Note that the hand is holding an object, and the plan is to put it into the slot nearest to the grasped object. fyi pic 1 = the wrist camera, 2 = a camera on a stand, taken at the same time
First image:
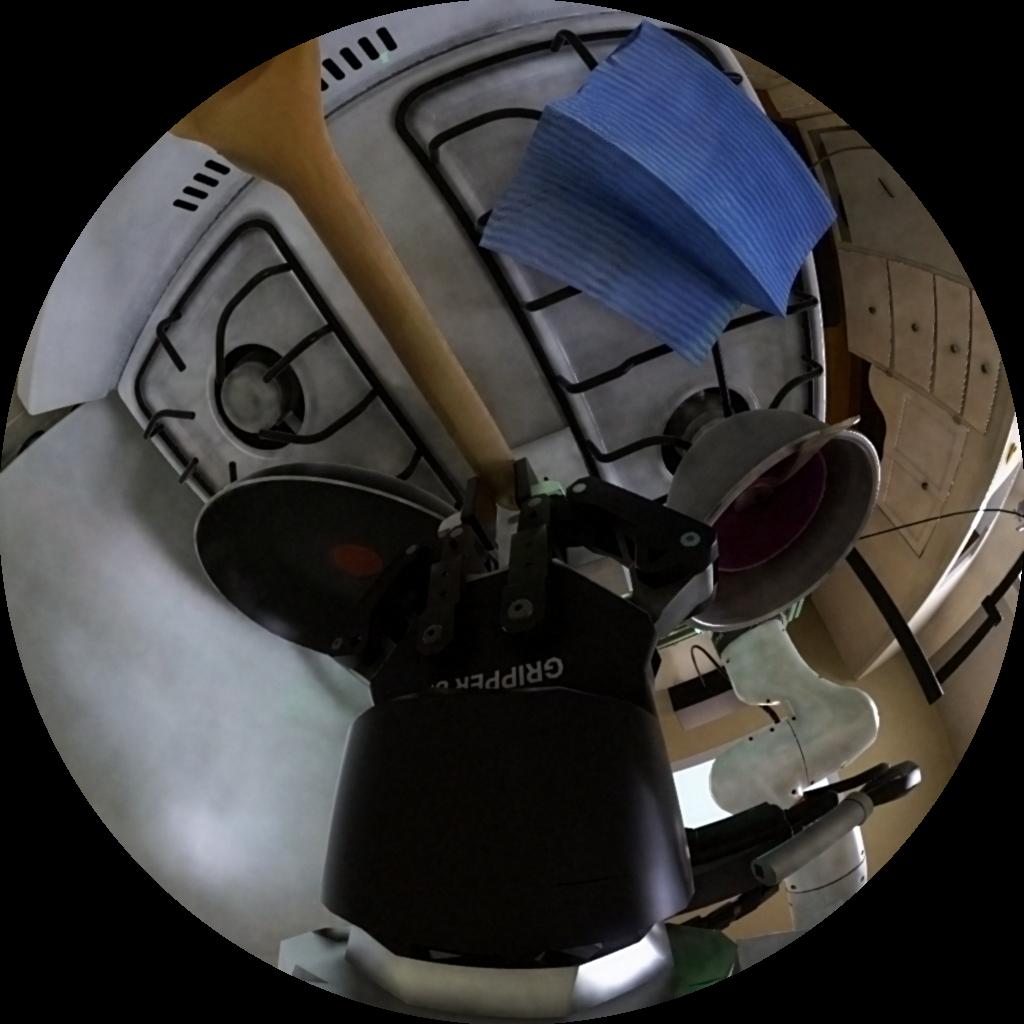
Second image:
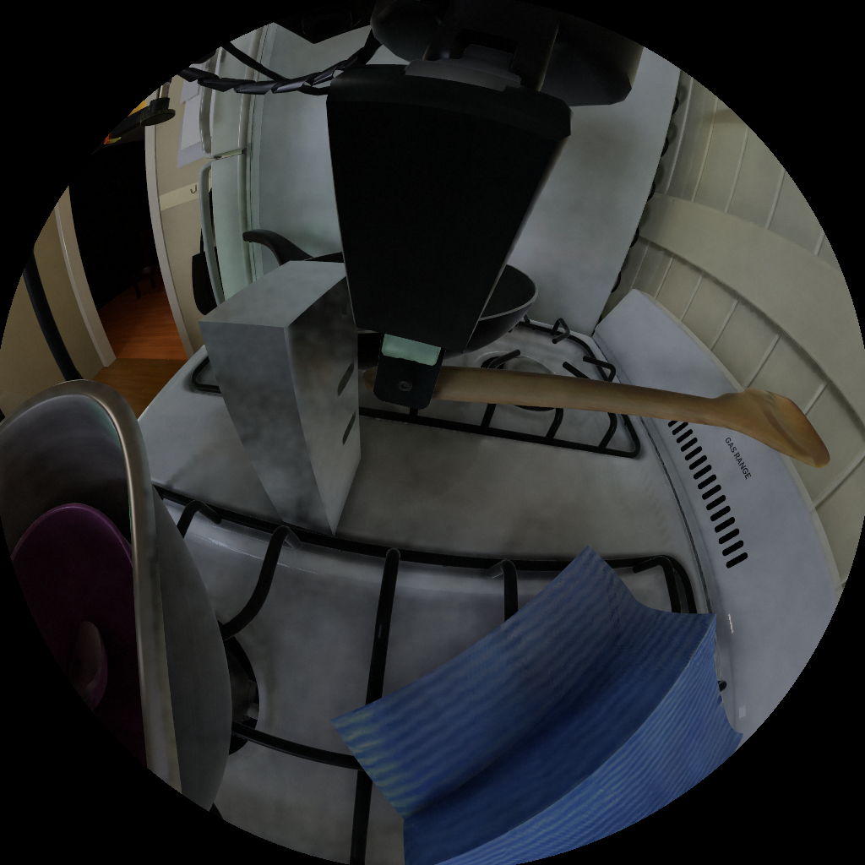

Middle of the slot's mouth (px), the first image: [524, 515]
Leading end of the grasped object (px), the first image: [518, 506]
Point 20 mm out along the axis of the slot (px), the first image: [510, 489]
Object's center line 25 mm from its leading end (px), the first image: [500, 477]
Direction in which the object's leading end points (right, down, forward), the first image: [0.38, 0.57, 0.73]
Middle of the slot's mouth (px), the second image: [346, 378]
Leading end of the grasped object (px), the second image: [364, 378]
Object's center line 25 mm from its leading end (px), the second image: [420, 380]
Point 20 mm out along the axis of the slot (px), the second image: [388, 385]
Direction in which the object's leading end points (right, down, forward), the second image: [-0.99, -0.07, 0.12]
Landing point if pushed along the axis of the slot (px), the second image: [345, 375]
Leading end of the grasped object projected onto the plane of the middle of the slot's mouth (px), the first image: [524, 517]

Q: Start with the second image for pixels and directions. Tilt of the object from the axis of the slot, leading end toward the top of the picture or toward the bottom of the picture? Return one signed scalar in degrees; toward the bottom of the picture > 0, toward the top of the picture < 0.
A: 8

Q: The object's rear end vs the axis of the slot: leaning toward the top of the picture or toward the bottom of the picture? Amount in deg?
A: 8 degrees up

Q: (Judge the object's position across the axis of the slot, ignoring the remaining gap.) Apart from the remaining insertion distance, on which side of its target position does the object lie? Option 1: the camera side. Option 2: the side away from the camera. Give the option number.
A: 1

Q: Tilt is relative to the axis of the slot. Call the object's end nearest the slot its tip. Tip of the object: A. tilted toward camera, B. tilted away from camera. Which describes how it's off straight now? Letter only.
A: B

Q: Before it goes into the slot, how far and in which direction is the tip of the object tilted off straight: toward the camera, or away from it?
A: 7° away from the camera
